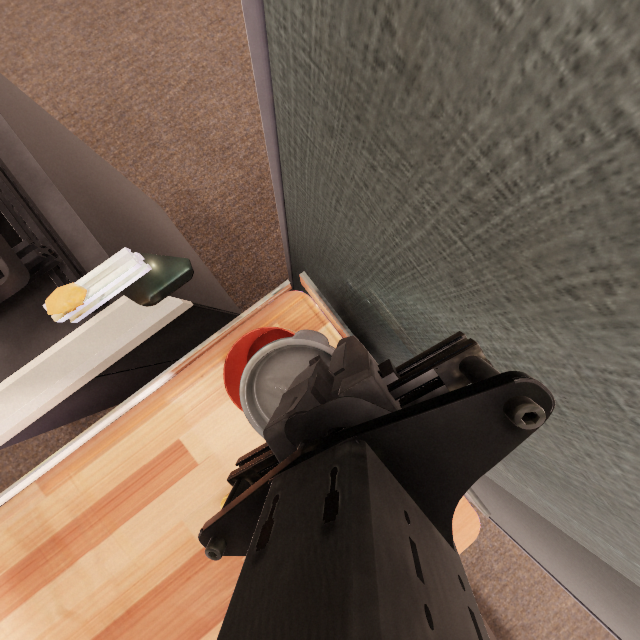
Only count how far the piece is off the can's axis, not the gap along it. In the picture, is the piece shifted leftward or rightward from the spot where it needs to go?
It's shifted rightward.

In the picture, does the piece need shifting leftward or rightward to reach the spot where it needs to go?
It needs shifting leftward.

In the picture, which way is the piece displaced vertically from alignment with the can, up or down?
Down

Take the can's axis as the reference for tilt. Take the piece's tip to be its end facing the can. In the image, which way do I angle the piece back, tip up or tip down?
Tip down

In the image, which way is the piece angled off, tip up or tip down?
Tip up

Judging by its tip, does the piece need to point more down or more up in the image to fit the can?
down

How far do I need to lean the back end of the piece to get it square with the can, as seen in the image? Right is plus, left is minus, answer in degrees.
8°
